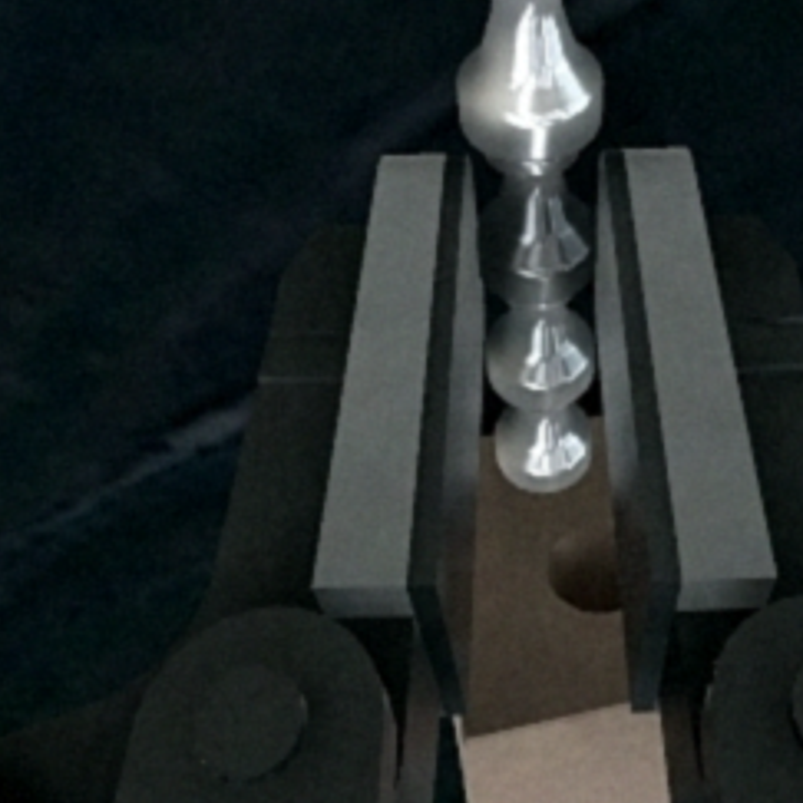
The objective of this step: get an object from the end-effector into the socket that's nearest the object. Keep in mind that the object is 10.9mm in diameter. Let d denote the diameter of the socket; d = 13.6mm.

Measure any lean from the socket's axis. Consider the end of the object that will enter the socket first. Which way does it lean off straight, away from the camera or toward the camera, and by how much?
Away from the camera, 12°
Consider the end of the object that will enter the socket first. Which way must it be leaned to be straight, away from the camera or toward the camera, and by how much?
Toward the camera, 12°
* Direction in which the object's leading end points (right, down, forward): [0.03, 0.67, 0.75]
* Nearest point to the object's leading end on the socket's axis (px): (601, 450)
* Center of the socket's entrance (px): (598, 567)
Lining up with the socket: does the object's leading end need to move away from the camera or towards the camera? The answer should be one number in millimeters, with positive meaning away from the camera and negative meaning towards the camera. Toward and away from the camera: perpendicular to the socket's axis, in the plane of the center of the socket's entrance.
0.3
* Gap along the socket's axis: 21.4 mm
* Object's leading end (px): (543, 452)
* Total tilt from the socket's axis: 12 deg
